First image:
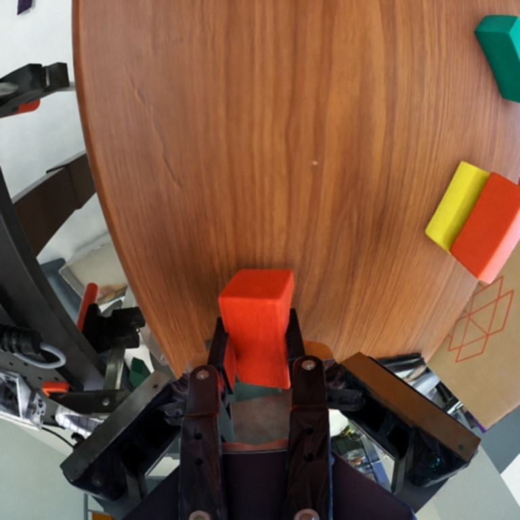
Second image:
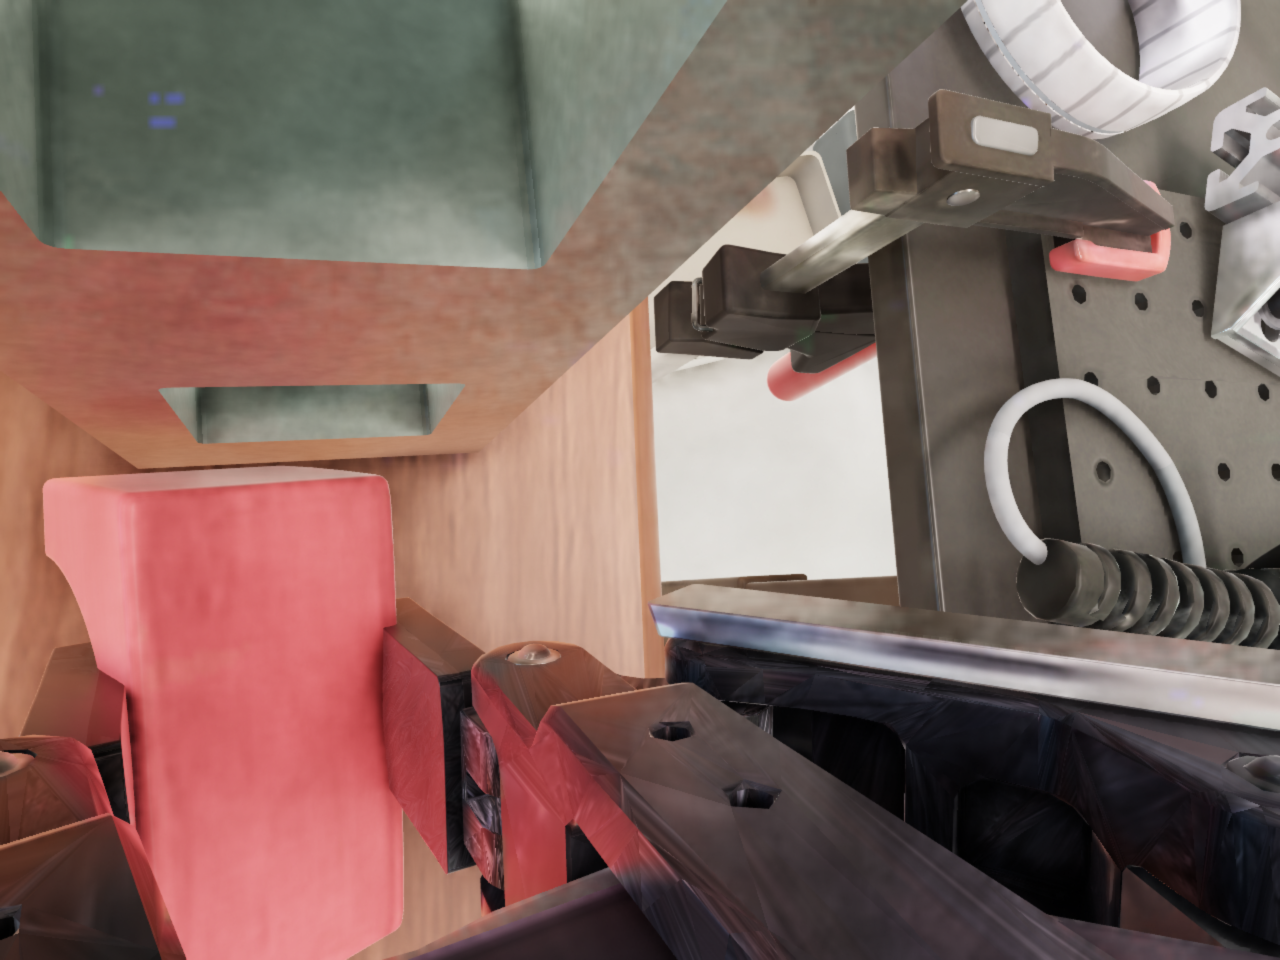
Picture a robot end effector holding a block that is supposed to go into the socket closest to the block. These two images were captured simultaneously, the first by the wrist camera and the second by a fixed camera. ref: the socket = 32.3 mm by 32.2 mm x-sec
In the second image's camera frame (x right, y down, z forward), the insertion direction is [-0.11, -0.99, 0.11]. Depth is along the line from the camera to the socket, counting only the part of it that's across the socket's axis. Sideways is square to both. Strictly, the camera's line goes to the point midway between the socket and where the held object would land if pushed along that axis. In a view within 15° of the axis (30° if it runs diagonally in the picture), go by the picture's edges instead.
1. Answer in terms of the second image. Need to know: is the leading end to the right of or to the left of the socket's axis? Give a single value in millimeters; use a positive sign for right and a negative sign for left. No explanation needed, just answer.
-12
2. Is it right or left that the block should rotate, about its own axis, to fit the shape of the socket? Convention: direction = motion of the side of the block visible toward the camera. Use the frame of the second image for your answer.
left
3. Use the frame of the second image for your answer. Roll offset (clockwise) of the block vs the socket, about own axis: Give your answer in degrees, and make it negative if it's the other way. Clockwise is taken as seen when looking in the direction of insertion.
+27
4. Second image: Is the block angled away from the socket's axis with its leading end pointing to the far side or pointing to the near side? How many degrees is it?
near side, 13°
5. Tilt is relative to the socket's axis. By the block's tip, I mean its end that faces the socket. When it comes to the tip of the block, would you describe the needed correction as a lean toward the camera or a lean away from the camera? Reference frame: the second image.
Away
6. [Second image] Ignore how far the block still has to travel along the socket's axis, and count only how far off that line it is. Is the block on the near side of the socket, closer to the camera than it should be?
Yes
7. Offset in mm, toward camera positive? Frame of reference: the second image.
2 mm
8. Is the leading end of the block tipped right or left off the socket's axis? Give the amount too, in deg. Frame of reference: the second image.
right, 1°
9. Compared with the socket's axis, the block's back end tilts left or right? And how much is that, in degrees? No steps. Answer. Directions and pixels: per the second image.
left, 1°
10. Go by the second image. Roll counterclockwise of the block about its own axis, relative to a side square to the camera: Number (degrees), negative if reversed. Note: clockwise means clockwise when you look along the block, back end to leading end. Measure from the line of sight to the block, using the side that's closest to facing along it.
-21
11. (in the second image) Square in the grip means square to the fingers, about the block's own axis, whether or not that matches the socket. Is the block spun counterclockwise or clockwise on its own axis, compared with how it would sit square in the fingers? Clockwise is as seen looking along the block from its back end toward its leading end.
clockwise
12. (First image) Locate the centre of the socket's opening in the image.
(251, 375)
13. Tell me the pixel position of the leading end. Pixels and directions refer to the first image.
(270, 368)
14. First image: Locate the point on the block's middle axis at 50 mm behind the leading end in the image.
(259, 299)
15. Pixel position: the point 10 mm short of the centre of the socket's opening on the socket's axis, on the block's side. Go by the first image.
(249, 367)
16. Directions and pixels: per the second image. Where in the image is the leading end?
(218, 474)
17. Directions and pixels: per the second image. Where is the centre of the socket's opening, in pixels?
(321, 416)
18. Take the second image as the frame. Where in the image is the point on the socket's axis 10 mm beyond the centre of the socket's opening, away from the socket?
(326, 491)
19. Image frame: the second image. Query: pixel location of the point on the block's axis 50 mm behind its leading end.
(240, 868)
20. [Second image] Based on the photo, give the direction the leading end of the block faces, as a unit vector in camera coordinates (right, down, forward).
[-0.01, -1.00, -0.09]
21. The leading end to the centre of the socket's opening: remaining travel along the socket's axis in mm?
7 mm
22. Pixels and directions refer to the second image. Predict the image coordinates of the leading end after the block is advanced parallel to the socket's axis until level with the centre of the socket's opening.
(215, 414)
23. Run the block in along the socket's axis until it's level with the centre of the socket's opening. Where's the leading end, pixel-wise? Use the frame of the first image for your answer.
(271, 374)
